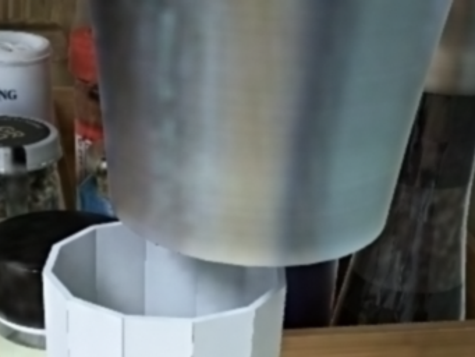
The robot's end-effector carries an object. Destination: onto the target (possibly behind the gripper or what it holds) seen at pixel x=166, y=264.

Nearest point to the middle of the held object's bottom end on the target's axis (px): [168, 211]
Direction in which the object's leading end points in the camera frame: [-0.07, 0.81, 0.58]
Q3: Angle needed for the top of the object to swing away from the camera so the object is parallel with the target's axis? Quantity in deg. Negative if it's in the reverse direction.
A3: 3
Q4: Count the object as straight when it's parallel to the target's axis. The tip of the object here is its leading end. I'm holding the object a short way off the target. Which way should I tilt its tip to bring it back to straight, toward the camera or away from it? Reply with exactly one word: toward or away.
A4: toward
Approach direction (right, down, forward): [-0.05, 0.84, 0.54]
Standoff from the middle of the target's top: 10 mm
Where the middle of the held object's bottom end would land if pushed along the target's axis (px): [244, 254]
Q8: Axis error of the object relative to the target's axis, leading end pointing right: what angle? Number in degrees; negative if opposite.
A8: -1
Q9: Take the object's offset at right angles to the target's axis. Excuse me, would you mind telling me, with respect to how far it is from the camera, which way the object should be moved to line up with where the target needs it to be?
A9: Nearer the camera
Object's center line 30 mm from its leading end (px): [264, 23]
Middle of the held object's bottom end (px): [247, 202]
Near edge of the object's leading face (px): [249, 267]
